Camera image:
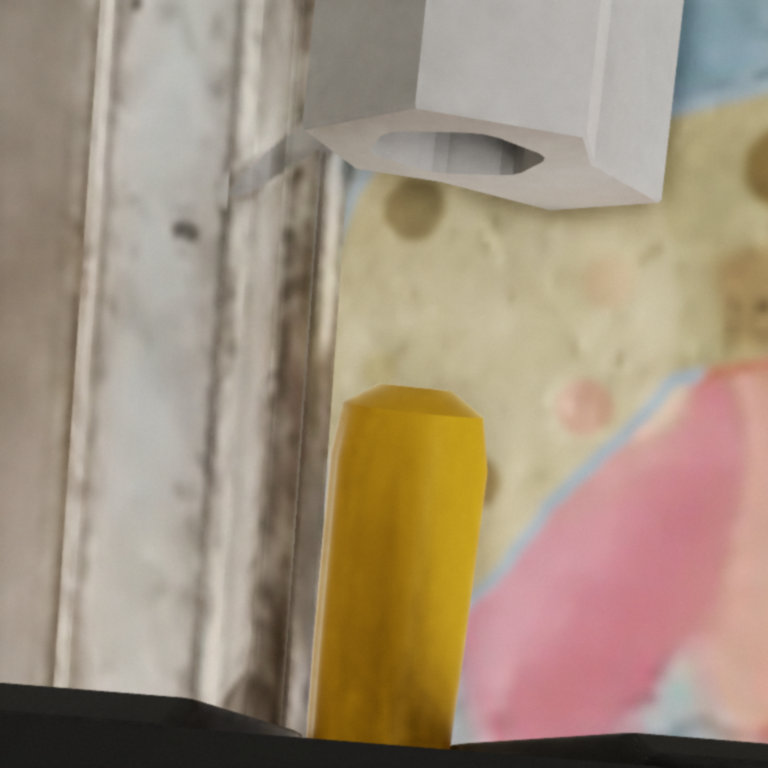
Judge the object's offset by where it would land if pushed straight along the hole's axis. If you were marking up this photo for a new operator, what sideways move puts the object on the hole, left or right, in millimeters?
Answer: Right, 1.9 mm
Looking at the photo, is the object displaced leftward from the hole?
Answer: Yes
